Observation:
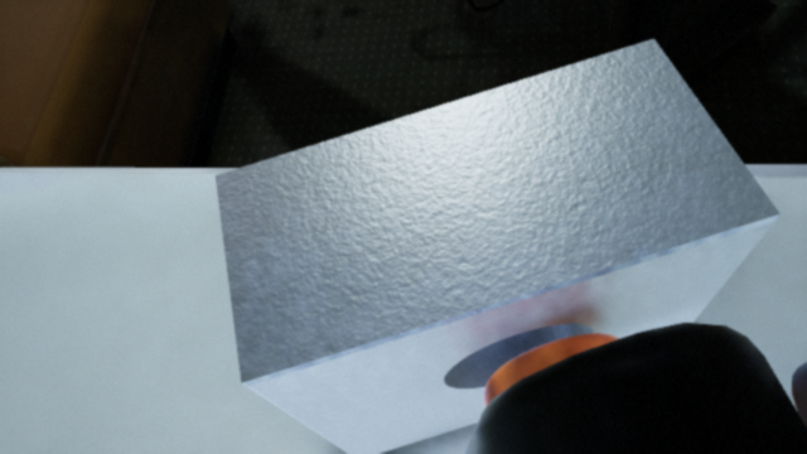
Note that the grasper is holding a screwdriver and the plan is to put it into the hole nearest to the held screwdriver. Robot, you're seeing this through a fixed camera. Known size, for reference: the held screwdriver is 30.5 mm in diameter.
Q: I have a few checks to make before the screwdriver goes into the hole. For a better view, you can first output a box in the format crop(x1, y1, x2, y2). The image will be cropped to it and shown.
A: crop(350, 34, 770, 454)
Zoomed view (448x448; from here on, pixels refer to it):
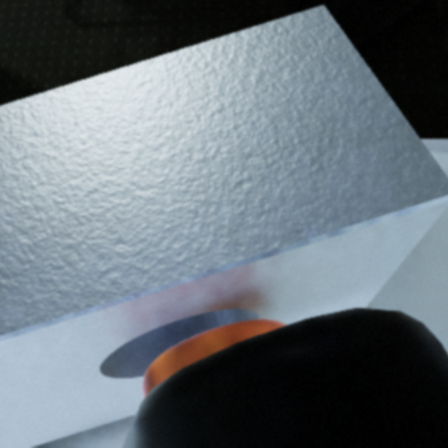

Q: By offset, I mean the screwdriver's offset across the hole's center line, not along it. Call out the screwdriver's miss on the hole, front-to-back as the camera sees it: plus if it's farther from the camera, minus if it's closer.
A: -2.7 mm

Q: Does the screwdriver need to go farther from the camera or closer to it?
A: Farther from the camera, by 2.7 mm.

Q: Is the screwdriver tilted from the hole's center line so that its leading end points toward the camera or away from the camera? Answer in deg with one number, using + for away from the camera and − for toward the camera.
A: 1
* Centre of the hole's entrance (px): [179, 346]
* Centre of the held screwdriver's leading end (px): [212, 347]
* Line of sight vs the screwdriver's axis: 75°
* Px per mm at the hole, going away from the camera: 1.4
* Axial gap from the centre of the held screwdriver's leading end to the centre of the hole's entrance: 3.0 mm
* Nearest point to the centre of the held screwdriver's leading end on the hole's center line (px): [184, 360]
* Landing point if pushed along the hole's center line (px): [206, 332]
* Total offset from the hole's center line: 6.4 mm
